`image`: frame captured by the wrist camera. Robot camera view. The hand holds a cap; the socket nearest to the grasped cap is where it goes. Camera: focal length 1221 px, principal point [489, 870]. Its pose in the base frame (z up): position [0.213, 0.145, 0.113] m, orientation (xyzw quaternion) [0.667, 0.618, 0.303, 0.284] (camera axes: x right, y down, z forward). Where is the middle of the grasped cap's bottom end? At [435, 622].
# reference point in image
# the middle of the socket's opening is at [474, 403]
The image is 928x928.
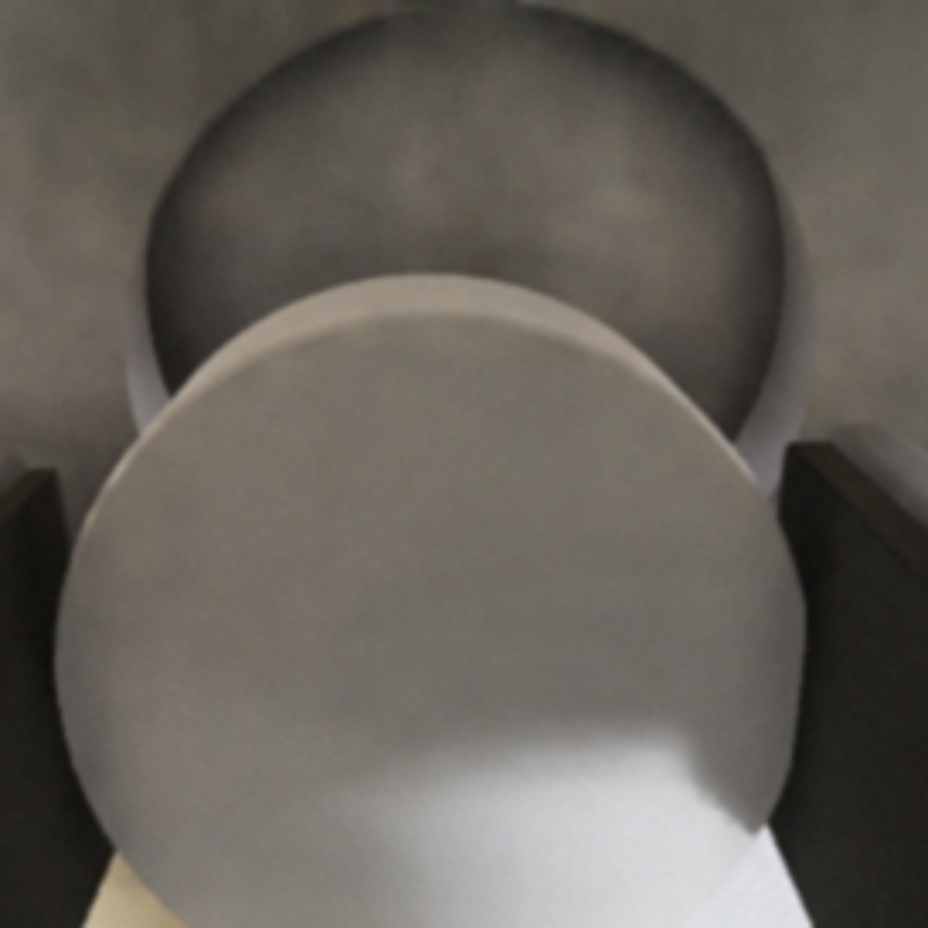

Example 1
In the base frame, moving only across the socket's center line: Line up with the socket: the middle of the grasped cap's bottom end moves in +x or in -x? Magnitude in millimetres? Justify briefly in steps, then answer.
Move right ≈ 4.4 mm, along [0.02, 1.00, 0.00]
Move away from the camera ≈ -13.5 mm, along [1.00, -0.02, 0.00]
x: 4.4 × 0.02 + -13.5 × 1.0 = -13.4 mm
Answer: -x, 13.4 mm
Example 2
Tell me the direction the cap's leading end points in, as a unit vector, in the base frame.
[0.30, -0.02, -0.96]
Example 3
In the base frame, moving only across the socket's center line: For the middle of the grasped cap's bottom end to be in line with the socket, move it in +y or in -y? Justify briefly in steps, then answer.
Move right ≈ 4.4 mm, along [0.02, 1.00, 0.00]
Move away from the camera ≈ -13.5 mm, along [1.00, -0.02, 0.00]
y: 4.4 × 1.0 + -13.5 × -0.02 = 4.7 mm
Answer: +y
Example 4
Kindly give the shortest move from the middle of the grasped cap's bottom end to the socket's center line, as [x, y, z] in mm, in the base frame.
[-13.4, 4.6, 0.0]
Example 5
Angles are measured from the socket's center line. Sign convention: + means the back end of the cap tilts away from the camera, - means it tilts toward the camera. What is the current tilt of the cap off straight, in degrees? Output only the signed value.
-17
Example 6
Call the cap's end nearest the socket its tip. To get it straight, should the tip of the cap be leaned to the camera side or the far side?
Lean it 17° to the camera side.
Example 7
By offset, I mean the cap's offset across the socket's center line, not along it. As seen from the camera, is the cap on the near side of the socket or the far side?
far
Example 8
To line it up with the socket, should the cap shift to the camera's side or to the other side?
the camera's side
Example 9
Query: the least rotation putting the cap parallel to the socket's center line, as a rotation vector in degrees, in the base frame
[1, 17, 0]
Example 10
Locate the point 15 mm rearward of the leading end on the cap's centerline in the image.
[437, 695]
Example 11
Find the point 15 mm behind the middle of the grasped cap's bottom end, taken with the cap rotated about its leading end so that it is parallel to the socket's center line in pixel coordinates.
[439, 746]
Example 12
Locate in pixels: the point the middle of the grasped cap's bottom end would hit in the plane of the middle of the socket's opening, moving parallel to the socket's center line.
[432, 549]
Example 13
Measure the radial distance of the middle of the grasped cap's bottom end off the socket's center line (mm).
14.2 mm
